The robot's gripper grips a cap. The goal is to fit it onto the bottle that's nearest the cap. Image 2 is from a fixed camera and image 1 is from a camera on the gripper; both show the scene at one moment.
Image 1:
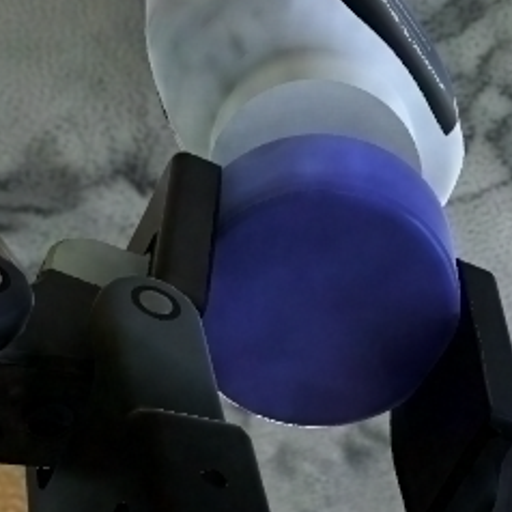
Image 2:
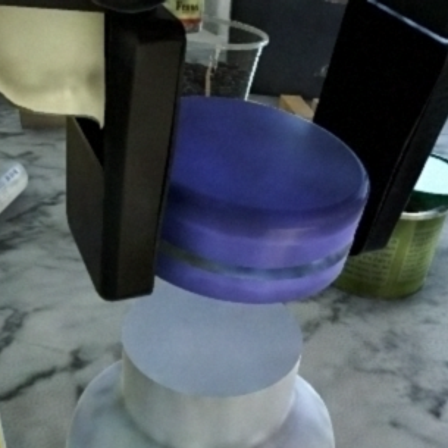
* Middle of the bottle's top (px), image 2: (213, 329)
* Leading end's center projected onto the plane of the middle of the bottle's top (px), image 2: (220, 334)

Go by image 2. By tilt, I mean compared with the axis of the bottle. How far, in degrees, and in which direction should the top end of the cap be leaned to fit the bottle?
5° to the left

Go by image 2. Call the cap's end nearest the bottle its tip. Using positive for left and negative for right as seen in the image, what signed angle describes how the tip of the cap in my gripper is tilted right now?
5°
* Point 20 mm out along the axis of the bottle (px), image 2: (221, 242)
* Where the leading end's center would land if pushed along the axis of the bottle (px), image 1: (312, 195)

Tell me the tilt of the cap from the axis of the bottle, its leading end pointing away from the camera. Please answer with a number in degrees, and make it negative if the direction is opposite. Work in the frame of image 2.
4

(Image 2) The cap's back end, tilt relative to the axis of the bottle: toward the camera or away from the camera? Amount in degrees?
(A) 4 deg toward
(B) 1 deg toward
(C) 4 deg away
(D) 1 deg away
A
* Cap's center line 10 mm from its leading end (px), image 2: (241, 174)
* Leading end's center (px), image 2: (231, 226)
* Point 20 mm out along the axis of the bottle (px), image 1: (318, 234)

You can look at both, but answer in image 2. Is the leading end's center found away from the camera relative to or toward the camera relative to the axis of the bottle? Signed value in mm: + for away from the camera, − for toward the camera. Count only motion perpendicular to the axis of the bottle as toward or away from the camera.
-1.3
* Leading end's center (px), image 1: (316, 257)
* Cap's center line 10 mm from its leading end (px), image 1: (318, 294)
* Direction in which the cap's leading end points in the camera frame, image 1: [0.01, -0.46, 0.89]
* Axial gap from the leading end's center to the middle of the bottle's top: 24.2 mm
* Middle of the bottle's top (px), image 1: (314, 184)
